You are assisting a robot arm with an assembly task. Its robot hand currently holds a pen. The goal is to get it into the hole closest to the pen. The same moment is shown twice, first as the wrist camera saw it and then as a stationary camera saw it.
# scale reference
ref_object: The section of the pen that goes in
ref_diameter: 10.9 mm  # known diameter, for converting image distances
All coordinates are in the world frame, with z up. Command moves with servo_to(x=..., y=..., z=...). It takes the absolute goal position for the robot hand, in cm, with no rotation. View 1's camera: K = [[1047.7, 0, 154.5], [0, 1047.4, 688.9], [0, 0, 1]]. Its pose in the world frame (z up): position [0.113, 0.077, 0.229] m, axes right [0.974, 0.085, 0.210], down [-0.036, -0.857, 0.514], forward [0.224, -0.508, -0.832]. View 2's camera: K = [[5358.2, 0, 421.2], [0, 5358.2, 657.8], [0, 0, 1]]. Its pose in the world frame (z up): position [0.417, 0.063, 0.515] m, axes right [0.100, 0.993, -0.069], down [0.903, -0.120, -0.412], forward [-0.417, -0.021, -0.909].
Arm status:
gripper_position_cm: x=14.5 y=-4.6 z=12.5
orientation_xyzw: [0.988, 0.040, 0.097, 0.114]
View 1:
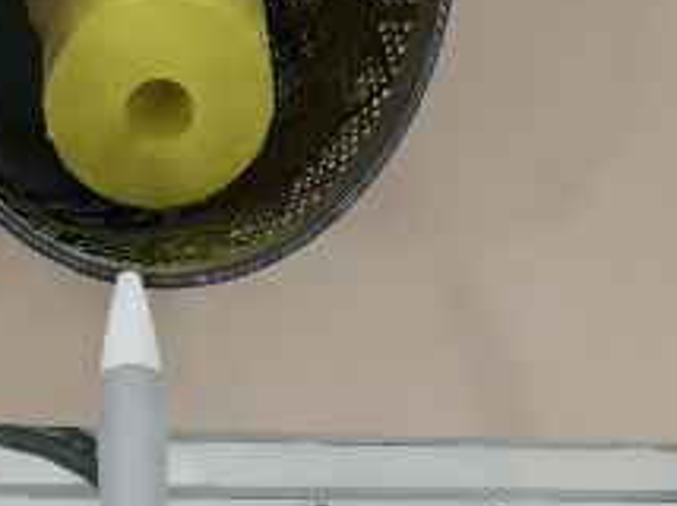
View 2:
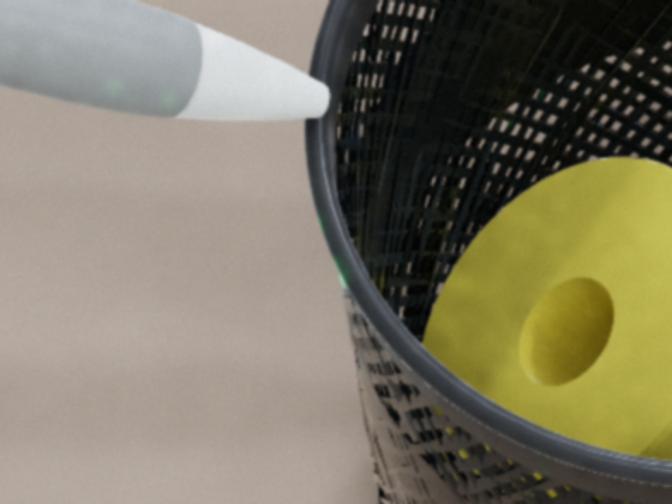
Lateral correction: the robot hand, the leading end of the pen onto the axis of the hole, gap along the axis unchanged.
servo_to(x=15.2, y=-4.7, z=12.5)
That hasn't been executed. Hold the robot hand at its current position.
servo_to(x=14.5, y=-4.6, z=12.5)
